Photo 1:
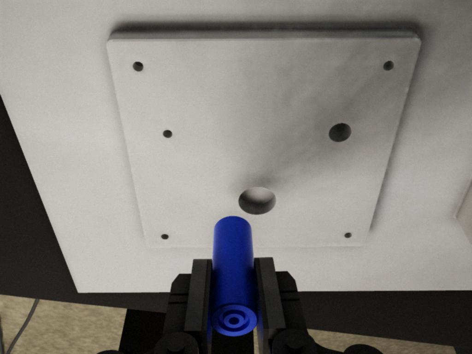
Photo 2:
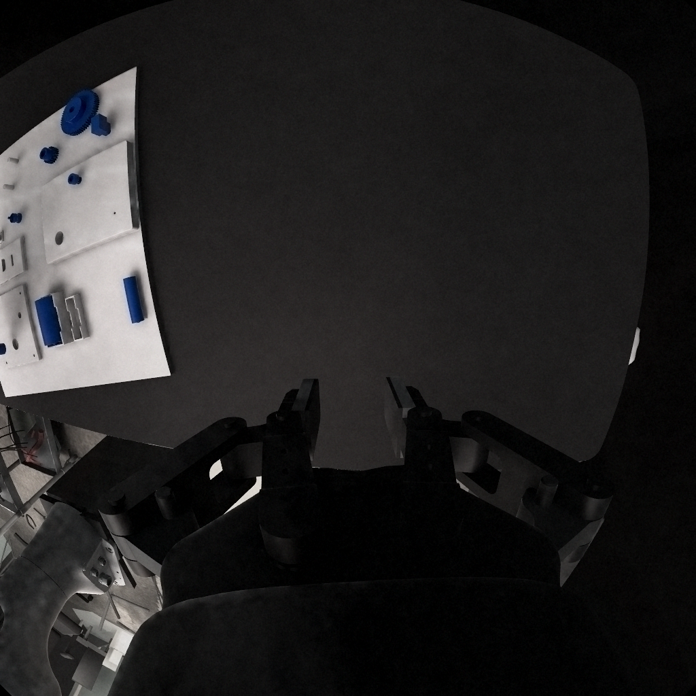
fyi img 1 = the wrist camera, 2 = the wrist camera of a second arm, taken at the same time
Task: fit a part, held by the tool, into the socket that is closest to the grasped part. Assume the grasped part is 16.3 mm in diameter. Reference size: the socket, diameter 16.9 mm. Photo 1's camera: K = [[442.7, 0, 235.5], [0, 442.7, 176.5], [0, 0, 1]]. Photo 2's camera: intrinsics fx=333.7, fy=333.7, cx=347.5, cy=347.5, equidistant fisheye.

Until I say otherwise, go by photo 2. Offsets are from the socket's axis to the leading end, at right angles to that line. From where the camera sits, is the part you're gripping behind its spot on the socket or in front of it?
Behind

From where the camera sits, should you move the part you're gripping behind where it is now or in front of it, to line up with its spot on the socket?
In front

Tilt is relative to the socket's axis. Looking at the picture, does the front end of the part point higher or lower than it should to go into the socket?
lower

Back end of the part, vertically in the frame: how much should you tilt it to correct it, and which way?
9°, down

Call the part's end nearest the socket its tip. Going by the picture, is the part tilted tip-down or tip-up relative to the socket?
tip-down
